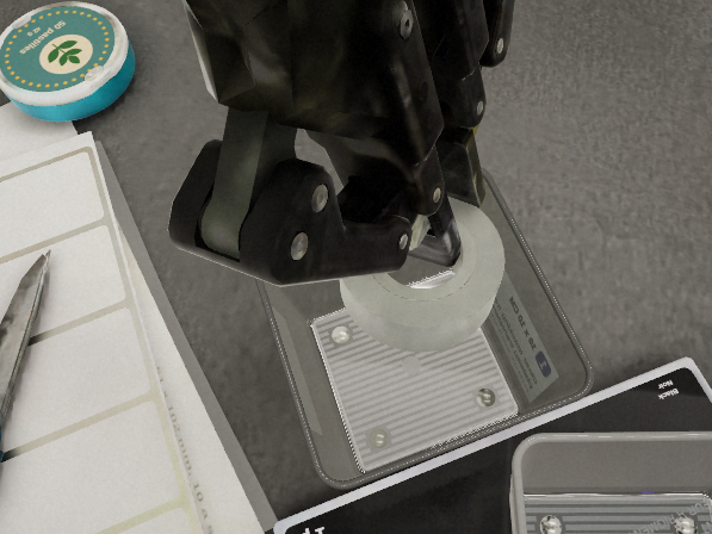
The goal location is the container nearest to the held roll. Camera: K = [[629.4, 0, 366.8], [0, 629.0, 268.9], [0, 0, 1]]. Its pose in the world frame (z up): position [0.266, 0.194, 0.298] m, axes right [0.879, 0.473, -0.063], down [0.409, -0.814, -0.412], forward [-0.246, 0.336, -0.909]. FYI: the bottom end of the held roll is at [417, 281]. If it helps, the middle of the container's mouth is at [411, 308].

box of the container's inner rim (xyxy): [249, 162, 597, 489]
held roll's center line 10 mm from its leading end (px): [419, 266]
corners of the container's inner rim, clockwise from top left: [249, 242], [479, 162], [597, 385], [327, 489]
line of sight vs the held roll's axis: 30 deg
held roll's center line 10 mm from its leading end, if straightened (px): [417, 269]
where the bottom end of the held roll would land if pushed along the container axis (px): [417, 291]

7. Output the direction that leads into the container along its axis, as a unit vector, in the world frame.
[0.00, 0.00, -1.00]

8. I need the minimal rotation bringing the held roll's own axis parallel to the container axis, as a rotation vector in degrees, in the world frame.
[7, 1, 0]

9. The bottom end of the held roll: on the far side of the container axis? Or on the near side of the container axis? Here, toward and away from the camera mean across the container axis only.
far side

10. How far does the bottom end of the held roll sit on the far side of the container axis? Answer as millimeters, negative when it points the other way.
6.9

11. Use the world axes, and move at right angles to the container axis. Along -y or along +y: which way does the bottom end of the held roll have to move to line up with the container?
-y

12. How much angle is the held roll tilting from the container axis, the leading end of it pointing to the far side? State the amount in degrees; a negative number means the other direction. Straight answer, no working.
-7

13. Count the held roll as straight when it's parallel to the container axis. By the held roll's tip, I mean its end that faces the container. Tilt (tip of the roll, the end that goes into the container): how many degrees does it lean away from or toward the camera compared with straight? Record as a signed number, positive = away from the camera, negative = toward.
-7°
